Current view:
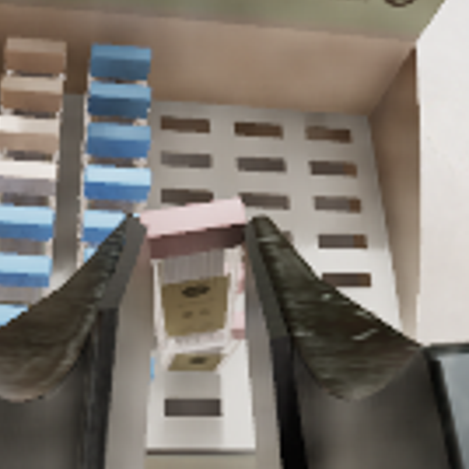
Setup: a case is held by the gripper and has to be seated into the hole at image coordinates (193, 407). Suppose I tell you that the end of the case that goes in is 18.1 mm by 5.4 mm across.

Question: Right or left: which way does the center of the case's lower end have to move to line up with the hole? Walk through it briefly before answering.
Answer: Leading end at (194, 341), hole at (193, 407)
Gap along the axis ≈ 39.1 mm
Pushed straight in, it lands at (171, 380)
Its miss has a component of 21.8 px left
Scale that way ≈ 3.36 px/mm
Offset = 21.8 / 3.36 = 6.5 mm
Final answer: right
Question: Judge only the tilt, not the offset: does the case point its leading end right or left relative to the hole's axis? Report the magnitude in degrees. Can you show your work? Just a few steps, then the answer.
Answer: Leading end at (194, 341)
50 mm back along its center line: (193, 268)
If it were straight, that would be at (237, 266)
The difference has a component of 43.0 px left
At about 4.95 px/mm, that's 43.0 / 4.95 = 8.7 mm
Its top leans asin(8.7 / 50) = 10° that way, so its leading end points right
Final answer: right, 10 deg
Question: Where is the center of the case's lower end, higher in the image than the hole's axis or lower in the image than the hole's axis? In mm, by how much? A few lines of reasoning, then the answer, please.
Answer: Leading end at (194, 341), hole at (193, 407)
Gap along the axis ≈ 39.1 mm
Pushed straight in, it lands at (171, 380)
Its miss has a component of 26.0 px up in the image
Scale that way ≈ 3.23 px/mm
Offset = 26.0 / 3.23 = 8.0 mm
Final answer: higher, 8.0 mm
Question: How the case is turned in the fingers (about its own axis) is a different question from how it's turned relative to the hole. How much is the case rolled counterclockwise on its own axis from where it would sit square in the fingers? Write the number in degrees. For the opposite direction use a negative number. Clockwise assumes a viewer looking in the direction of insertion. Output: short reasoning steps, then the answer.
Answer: Across its leading end, its midline runs from (158, 346) to (229, 335)
Square in the fingers, that would run from (158, 341) to (229, 341)
So it's rolled about 9° counterclockwise
Final answer: 9
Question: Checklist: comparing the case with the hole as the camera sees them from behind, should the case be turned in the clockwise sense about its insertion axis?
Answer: Yes
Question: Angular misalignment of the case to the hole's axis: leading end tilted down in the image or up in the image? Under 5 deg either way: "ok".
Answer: ok
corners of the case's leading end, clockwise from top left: (157, 337), (227, 326), (231, 345), (160, 356)
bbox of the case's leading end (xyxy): [157, 326, 231, 356]
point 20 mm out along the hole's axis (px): (205, 391)
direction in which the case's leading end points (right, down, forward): [-0.01, 0.56, 0.83]
